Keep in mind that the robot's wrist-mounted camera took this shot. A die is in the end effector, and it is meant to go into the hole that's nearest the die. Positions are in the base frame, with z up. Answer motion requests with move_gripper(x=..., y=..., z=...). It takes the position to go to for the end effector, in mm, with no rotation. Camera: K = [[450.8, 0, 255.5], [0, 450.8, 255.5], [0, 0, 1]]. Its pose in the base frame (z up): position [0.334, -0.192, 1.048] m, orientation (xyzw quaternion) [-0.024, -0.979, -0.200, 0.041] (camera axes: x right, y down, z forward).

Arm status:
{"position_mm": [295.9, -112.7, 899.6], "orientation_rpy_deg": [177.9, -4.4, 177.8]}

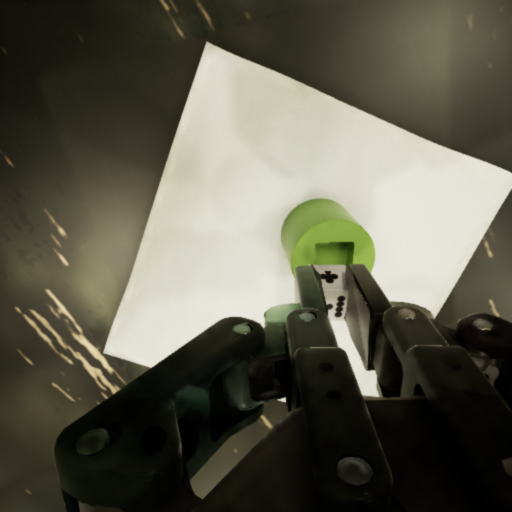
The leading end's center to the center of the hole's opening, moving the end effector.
move_gripper(x=287.4, y=-112.3, z=882.1)
